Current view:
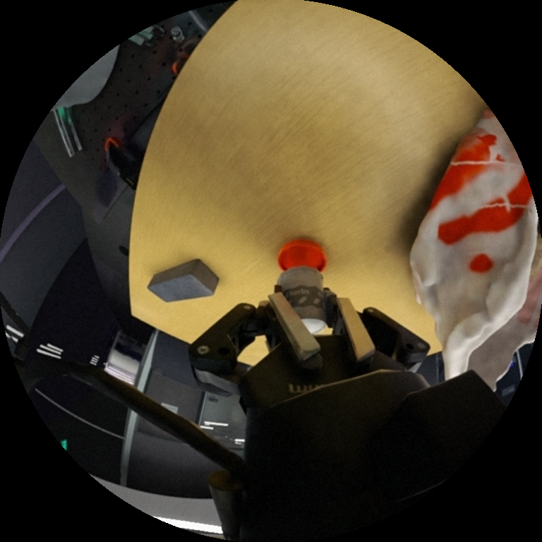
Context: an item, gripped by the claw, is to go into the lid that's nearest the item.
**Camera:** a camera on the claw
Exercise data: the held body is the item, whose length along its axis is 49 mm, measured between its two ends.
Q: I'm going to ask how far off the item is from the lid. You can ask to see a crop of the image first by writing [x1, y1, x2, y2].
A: [240, 200, 380, 340]
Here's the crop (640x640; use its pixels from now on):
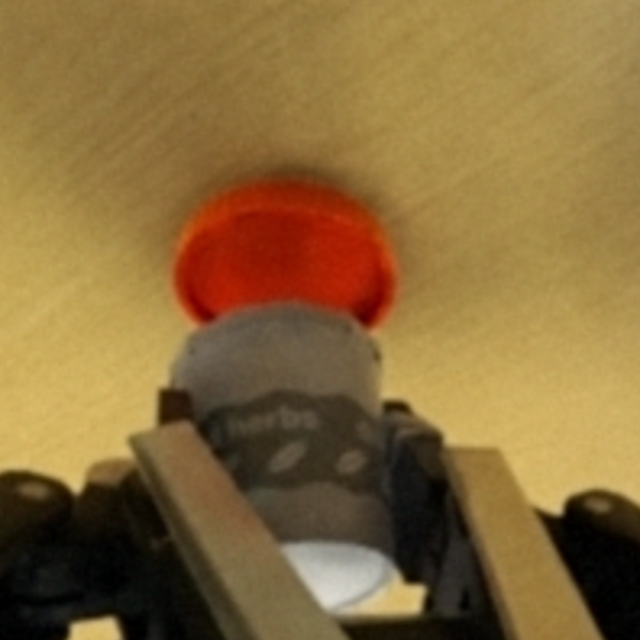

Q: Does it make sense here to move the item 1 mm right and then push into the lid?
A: No. Tilt the item's tail end 8° left, pivoting on its leading end. Then make that move, and push it straight in.

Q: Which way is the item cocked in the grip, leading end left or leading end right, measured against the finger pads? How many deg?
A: 1° left

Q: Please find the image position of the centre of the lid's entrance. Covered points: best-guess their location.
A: (284, 289)

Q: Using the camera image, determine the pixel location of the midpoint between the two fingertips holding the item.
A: (277, 436)

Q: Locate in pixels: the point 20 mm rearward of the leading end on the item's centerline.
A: (284, 451)

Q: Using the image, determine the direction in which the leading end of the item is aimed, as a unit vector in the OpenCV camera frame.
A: [0.01, -0.75, 0.66]

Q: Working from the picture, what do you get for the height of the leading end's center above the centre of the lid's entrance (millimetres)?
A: 24

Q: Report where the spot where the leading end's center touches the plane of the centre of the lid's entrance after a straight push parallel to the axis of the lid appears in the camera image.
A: (280, 290)
